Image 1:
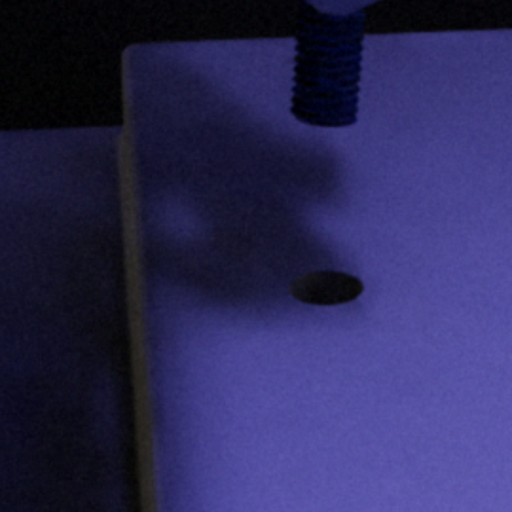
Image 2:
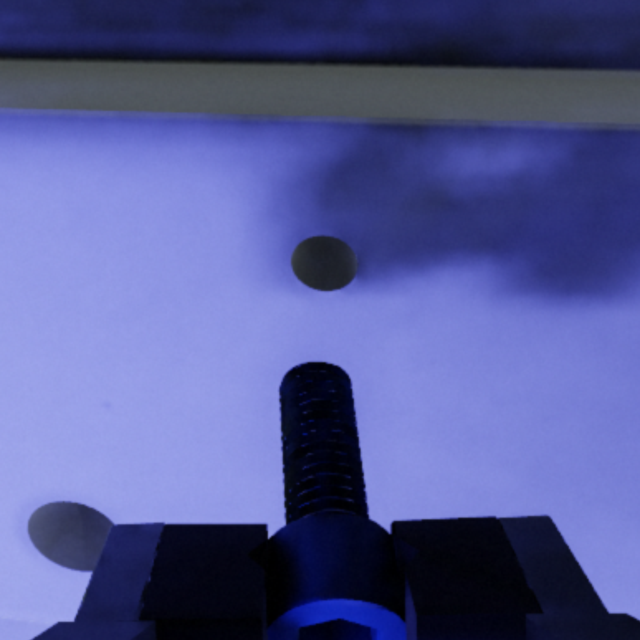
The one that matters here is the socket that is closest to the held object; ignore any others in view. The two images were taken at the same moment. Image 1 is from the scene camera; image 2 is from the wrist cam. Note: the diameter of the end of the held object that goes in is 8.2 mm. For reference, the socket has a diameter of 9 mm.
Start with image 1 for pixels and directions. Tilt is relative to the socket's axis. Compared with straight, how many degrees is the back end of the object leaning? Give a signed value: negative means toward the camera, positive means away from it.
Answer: +8°
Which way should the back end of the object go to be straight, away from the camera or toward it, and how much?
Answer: Toward the camera, 8 degrees.
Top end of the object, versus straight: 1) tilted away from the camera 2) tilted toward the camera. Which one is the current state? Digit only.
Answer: 1
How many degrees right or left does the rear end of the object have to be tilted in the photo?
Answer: 5° left.
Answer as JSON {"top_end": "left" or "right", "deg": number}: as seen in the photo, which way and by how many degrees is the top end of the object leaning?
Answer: {"top_end": "right", "deg": 5}
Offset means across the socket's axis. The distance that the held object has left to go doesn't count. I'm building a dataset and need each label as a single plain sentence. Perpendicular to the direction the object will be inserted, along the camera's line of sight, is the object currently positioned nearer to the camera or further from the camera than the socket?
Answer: It is positioned further from the camera.
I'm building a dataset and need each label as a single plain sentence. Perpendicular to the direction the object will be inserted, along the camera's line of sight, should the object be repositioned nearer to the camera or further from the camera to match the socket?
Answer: It should be repositioned nearer to the camera.
